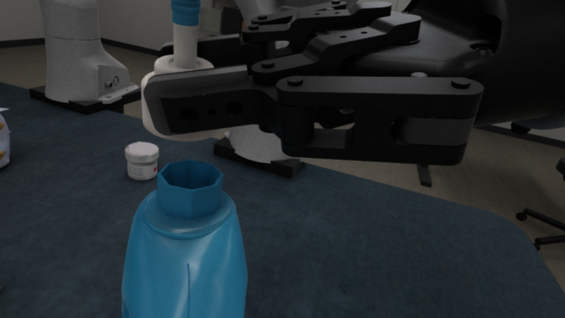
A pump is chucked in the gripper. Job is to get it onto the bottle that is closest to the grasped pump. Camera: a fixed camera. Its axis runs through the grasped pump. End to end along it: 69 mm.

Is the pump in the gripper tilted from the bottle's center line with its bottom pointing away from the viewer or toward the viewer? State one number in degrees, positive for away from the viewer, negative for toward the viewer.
7

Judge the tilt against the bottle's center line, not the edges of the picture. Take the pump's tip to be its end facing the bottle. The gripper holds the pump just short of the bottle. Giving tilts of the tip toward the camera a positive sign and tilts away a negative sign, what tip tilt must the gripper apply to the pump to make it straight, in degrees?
+7°

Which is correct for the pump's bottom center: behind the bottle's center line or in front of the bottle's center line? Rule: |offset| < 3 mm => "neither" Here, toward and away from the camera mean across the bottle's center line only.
Behind

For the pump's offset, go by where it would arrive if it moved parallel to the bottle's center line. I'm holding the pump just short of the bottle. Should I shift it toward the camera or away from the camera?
I should shift it toward the camera.

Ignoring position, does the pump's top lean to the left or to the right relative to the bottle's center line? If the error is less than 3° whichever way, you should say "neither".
neither

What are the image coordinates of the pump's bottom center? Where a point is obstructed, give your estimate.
(184, 120)

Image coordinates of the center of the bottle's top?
(191, 173)

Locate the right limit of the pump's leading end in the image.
(223, 122)

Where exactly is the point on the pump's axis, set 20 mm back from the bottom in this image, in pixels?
(185, 79)

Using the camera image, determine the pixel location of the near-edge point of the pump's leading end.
(183, 141)

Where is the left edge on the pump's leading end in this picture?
(142, 118)

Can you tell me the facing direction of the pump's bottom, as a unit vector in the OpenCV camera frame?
[-0.17, 0.82, 0.54]

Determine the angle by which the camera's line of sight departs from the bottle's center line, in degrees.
60

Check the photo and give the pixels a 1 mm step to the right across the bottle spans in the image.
2.2

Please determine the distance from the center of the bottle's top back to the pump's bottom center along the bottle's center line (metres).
0.0230

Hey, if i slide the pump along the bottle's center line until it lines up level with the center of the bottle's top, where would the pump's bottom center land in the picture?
(183, 165)
